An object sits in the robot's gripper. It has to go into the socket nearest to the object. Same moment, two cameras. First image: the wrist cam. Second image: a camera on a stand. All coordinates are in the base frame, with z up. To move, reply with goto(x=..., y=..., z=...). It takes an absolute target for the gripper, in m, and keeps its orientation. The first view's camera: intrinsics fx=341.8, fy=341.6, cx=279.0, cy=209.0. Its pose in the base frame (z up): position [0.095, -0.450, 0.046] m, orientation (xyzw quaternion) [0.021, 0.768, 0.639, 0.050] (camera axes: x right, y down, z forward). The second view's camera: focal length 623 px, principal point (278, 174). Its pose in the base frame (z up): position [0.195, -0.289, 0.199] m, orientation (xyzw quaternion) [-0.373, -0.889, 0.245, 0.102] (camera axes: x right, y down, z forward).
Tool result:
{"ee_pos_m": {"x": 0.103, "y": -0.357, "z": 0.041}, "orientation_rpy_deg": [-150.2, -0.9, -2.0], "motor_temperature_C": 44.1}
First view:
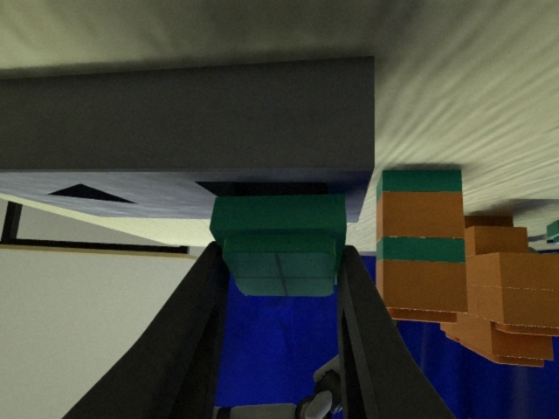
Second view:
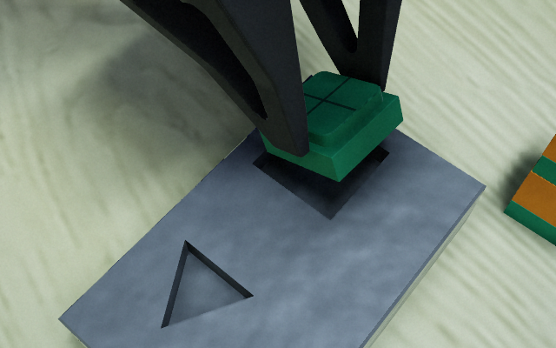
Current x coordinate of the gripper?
0.103

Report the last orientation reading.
[-150.2, -0.9, -2.0]
